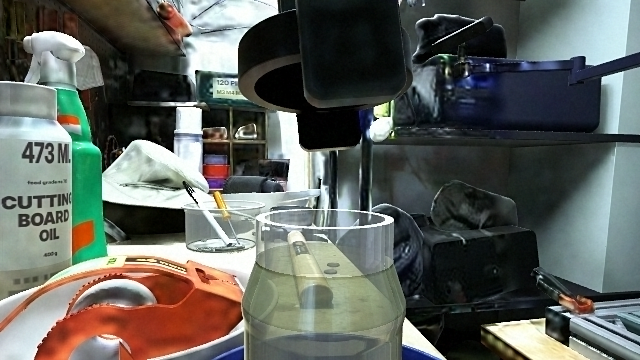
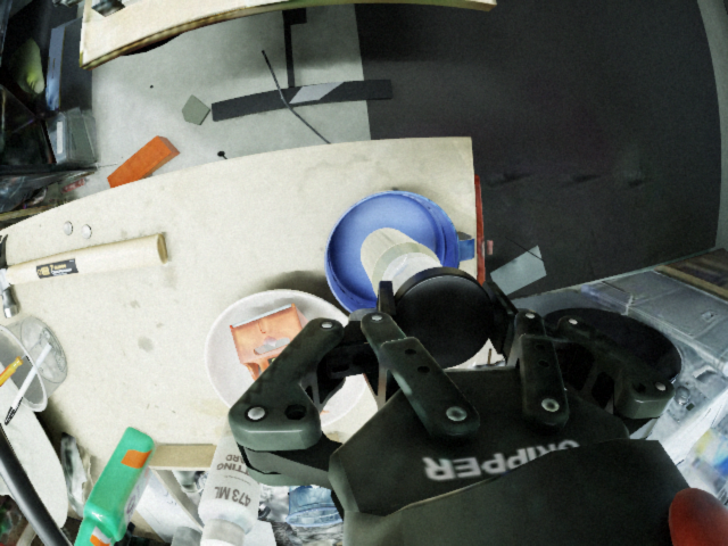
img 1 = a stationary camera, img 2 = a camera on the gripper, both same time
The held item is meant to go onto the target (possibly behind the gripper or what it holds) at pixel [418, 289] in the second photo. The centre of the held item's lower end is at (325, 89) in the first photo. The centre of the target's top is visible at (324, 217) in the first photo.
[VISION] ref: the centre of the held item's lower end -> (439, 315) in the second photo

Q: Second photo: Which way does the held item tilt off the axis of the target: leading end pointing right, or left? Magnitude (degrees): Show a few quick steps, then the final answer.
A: Leading end at (439, 315)
10 mm back along its center line: (443, 324)
If it were straight, that would be at (446, 323)
The difference has a component of 3.3 px left
At about 2.01 px/mm, that's 3.3 / 2.01 = 1.6 mm
Its tail end leans asin(1.6 / 10) = 9° that way, so its leading end points right
Answer: 9 degrees right
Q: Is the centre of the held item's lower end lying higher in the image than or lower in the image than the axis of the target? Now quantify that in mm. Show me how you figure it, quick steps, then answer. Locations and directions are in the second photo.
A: Leading end at (439, 315), target at (418, 289)
Gap along the axis ≈ 37.3 mm
Pushed straight on, it lands at (418, 290)
Its miss has a component of 0.7 px down in the image
Scale that way ≈ 1.6 px/mm
Offset = 0.7 / 1.6 = 0.4 mm
Answer: 0.4 mm lower
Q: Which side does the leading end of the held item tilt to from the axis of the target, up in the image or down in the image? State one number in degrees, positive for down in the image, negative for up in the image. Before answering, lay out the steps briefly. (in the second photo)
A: Leading end at (439, 315)
10 mm back along its center line: (443, 324)
If it were straight, that would be at (446, 323)
The difference has a component of 0.7 px down in the image
At about 1.97 px/mm, that's 0.7 / 1.97 = 0.4 mm
Its tail end leans asin(0.4 / 10) = 2° that way, so its leading end points up in the image
Answer: -2
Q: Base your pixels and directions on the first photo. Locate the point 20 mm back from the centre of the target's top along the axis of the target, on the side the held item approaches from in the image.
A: (325, 149)
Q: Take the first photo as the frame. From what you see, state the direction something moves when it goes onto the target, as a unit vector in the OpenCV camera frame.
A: [-0.01, 1.00, 0.04]
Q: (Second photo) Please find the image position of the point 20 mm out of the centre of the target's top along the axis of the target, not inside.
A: (428, 301)
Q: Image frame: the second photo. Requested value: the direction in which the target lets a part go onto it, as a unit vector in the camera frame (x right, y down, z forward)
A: [-0.13, -0.27, 0.95]
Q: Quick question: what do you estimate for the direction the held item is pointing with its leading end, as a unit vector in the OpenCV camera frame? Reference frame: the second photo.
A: [0.04, -0.31, 0.95]
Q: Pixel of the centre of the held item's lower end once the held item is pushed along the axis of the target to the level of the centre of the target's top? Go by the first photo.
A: (323, 217)
